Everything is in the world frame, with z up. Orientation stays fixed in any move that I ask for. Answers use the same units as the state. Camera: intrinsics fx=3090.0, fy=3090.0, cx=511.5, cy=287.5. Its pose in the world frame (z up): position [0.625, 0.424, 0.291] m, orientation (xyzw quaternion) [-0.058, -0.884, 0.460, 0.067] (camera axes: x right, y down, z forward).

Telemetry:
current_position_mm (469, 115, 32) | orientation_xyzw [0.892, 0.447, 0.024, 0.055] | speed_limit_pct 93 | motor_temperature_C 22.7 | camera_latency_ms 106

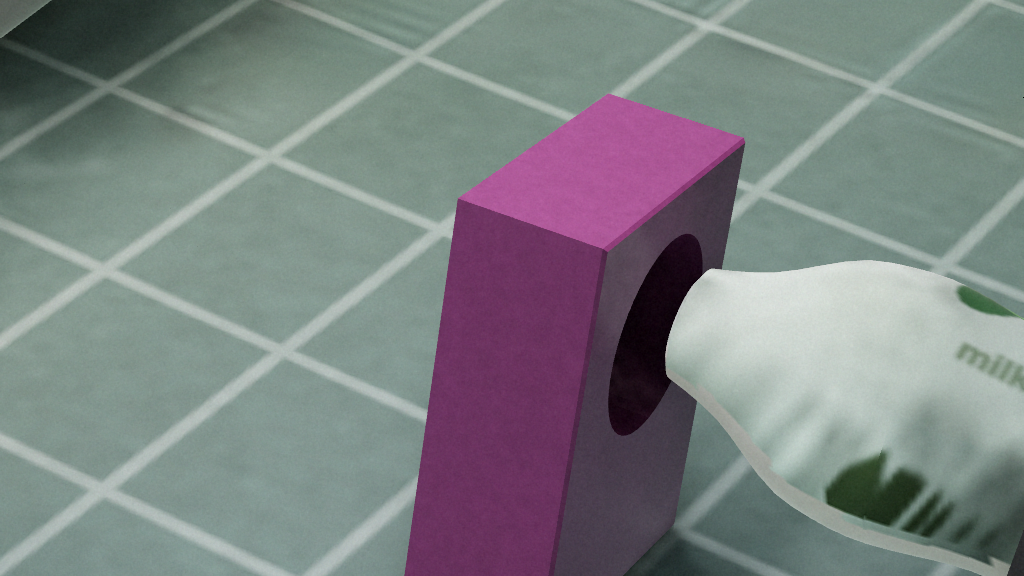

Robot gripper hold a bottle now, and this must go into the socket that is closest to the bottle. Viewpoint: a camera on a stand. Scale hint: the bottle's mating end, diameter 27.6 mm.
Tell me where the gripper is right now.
(469, 115, 32)

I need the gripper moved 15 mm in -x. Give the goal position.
(454, 115, 32)

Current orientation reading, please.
[0.892, 0.447, 0.024, 0.055]
